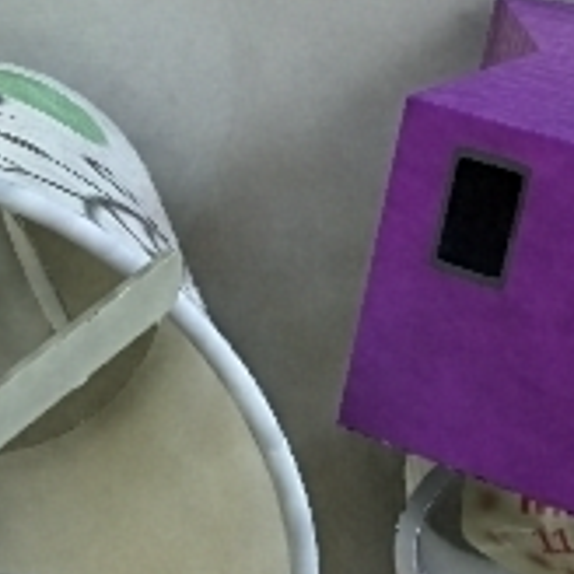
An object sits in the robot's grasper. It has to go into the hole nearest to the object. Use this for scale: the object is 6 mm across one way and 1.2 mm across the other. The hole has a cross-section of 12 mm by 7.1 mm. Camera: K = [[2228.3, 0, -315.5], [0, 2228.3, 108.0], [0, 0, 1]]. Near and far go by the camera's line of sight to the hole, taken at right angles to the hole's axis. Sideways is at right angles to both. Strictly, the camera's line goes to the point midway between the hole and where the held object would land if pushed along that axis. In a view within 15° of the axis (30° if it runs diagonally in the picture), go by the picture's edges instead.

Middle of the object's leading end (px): [176, 272]
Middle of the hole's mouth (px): [479, 217]
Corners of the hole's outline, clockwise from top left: [459, 155], [524, 174], [499, 280], [436, 259]
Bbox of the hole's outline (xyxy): [436, 155, 524, 280]
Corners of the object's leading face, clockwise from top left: [172, 243], [184, 246], [180, 302], [168, 298]
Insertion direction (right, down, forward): [0.65, -0.14, 0.74]
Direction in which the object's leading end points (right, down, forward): [0.63, -0.32, 0.71]
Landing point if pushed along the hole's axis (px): [394, 184]
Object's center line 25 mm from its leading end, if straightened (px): [32, 330]

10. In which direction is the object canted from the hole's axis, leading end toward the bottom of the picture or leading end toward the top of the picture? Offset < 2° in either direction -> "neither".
Up

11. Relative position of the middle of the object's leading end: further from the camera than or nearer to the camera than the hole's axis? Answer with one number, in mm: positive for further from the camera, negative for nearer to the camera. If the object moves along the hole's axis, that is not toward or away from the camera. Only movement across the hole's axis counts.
+7.0

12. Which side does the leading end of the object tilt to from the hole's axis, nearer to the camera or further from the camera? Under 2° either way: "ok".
Nearer
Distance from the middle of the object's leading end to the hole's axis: 9.8 mm
